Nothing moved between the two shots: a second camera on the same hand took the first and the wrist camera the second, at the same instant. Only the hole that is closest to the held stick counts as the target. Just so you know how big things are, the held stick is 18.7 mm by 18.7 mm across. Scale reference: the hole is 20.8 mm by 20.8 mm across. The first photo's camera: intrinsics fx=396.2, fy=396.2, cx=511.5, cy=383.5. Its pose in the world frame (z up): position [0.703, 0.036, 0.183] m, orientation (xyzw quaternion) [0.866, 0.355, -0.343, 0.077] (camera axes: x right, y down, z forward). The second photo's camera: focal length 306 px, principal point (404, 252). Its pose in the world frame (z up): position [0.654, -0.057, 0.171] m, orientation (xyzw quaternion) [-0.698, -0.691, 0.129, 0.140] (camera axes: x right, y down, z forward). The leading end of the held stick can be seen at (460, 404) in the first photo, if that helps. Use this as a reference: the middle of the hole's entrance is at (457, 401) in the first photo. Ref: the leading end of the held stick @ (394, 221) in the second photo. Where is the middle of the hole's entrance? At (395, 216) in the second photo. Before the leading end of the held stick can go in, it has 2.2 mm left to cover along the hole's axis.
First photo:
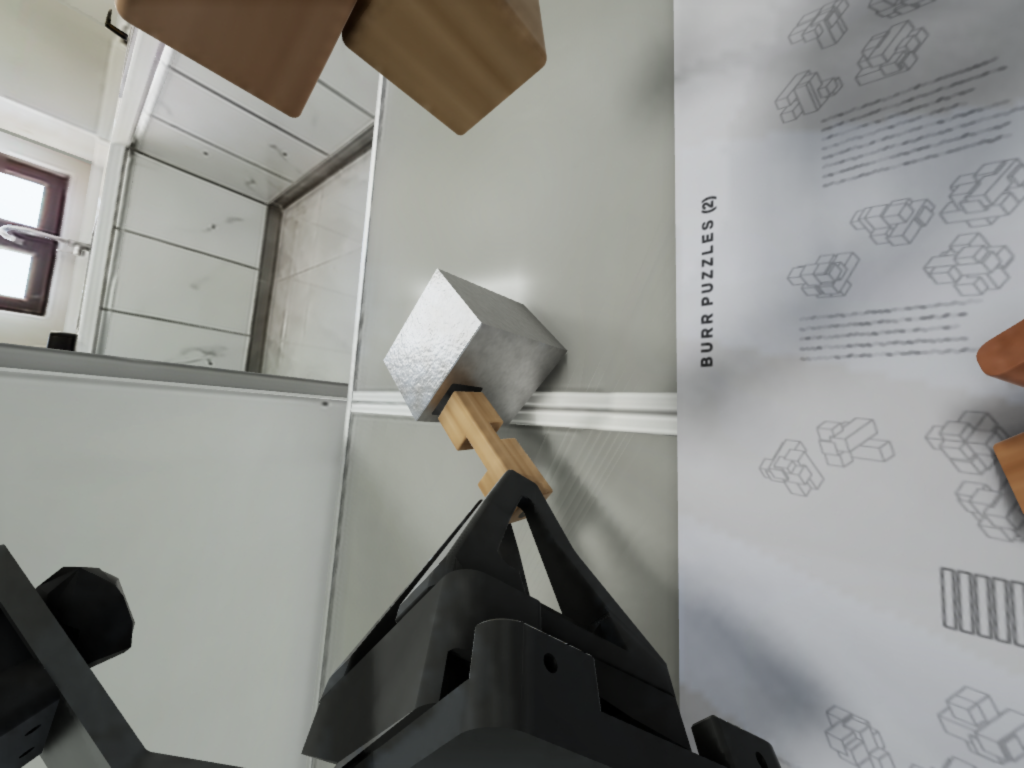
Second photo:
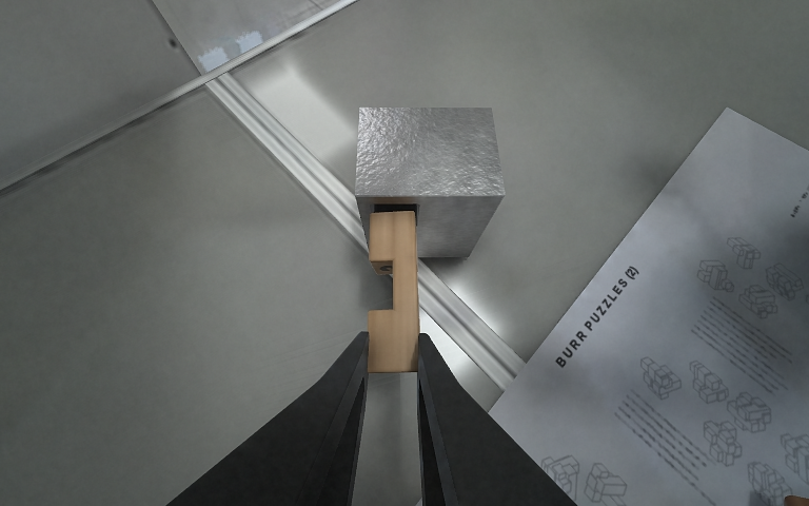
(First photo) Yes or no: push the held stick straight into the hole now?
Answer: No. Roll the held stick 5.3 degrees clockwise, as seen from its tail end. Then guide it straight in.
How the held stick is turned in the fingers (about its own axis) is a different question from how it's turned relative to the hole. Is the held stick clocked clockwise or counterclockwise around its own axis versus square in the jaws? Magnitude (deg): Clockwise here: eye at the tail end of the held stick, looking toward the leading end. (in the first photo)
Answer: counterclockwise, 5.2 degrees
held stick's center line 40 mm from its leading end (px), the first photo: (501, 467)
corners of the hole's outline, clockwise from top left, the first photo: (452, 383), (483, 387), (462, 416), (430, 414)
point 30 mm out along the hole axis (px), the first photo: (486, 446)
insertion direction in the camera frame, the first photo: [-0.51, -0.67, 0.54]
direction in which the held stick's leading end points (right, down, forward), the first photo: [-0.52, -0.66, 0.53]
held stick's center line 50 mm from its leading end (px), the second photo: (395, 338)
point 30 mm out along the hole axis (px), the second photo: (395, 281)
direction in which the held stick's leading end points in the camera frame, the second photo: [-0.02, -0.93, 0.36]
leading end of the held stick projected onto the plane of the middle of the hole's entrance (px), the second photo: (394, 216)
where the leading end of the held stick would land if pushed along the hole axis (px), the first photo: (458, 401)
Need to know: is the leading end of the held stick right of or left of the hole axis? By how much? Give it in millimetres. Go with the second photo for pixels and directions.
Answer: 0 mm
